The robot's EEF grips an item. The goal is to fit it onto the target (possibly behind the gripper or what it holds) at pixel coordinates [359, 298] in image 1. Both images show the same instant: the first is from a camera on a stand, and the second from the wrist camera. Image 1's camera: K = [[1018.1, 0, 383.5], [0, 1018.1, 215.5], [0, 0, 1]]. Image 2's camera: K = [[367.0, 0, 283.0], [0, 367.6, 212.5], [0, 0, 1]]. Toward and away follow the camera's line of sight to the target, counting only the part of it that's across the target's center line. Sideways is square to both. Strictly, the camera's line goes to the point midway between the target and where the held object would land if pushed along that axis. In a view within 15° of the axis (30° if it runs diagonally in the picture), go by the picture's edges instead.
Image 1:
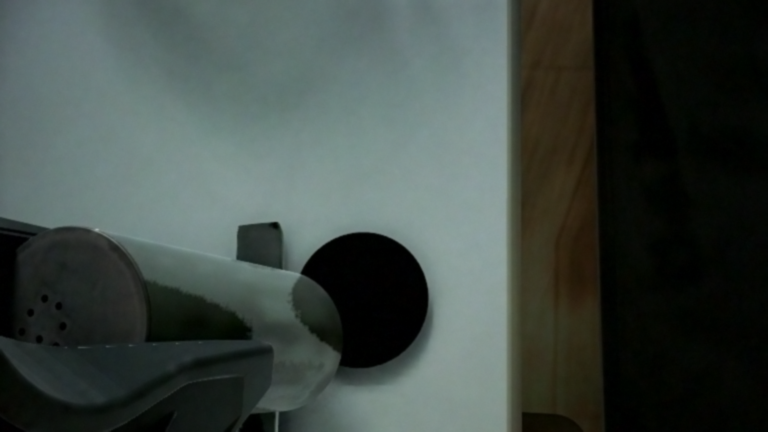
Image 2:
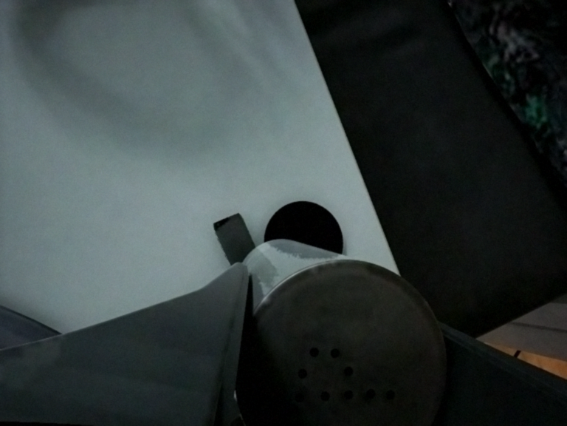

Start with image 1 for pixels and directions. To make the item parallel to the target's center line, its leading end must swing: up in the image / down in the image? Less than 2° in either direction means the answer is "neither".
Down

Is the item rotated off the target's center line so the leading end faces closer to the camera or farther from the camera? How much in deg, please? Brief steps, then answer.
Leading end at [278, 340]
50 mm back along its center line: [160, 332]
If it were straight, that would be at [200, 308]
The difference has a component of 24.8 px farther from the camera
At about 5.04 px/mm, that's 24.8 / 5.04 = 4.9 mm
Its rear end leans asin(4.9 / 50) = 6° that way, so its leading end points closer to the camera
Answer: Closer, 6°

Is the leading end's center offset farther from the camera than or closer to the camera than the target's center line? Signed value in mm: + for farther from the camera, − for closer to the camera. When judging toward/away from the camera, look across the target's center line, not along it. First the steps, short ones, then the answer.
Image 1: leading end at [278, 340], target at [359, 298]
Image 2: leading end at [281, 284], target at [304, 241]
Let g be the gap along the axis, d the offset away from image 1's camera, and s the offset downward in image 1
s ≈ 17.6 mm
In image 1 it looks 9.4 mm out along the axis: 0.26 g + 0.96 d - 0.13 s = 9.4
In image 2 it looks -12.4 mm out along the axis: 0.31 g - 0.87 d - 0.39 s = -12.4
Solving: g = 9.3 mm, d = 9.7 mm
Answer: 9.7

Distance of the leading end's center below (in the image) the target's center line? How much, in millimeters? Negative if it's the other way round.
17.6
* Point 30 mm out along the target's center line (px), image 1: [330, 276]
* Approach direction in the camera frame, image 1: [0.19, 0.23, 0.95]
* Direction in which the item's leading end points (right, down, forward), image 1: [0.34, 0.14, 0.93]
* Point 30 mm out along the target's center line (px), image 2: [332, 233]
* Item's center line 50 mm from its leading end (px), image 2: [308, 320]
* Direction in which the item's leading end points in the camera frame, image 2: [-0.12, 0.03, 0.99]
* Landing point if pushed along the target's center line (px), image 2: [275, 283]
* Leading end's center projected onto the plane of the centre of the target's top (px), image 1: [289, 345]

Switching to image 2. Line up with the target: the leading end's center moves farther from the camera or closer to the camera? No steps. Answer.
Farther

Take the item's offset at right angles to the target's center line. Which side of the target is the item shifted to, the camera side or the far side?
The camera side, 13.9 mm.
